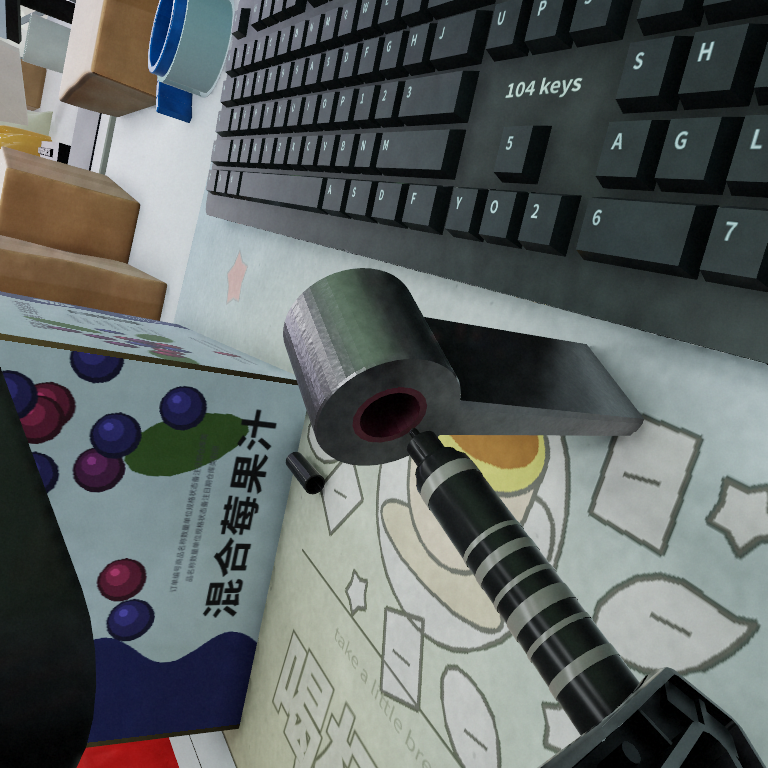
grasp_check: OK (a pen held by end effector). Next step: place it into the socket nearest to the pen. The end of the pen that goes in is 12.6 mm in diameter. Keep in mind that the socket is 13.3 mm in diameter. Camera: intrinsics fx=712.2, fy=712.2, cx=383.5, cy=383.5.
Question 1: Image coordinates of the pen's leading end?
[411, 429]
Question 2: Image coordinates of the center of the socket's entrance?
[390, 415]
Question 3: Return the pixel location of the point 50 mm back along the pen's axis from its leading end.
[554, 630]
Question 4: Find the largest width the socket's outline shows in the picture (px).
63 px
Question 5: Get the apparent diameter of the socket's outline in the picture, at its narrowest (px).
40 px
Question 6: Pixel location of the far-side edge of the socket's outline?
[398, 433]
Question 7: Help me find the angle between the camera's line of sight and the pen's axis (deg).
56°
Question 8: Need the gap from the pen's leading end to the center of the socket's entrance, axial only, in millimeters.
3 mm
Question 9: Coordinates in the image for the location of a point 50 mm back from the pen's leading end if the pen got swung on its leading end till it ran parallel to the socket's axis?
[512, 647]
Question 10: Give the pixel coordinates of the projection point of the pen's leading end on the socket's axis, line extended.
[394, 425]
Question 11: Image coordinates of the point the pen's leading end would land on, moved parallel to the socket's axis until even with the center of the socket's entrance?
[407, 420]
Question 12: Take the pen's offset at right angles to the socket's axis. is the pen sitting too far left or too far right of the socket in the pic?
too far right
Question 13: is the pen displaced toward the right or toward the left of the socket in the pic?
toward the right
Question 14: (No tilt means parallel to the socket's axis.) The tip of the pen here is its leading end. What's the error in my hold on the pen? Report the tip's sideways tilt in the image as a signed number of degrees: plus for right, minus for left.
-9°
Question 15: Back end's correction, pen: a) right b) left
b
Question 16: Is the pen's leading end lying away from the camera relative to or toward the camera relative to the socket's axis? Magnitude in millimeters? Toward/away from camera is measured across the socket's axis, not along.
Away, 4 mm
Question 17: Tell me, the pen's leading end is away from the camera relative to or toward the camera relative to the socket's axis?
Away
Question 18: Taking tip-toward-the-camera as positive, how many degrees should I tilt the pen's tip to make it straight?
-3 degrees
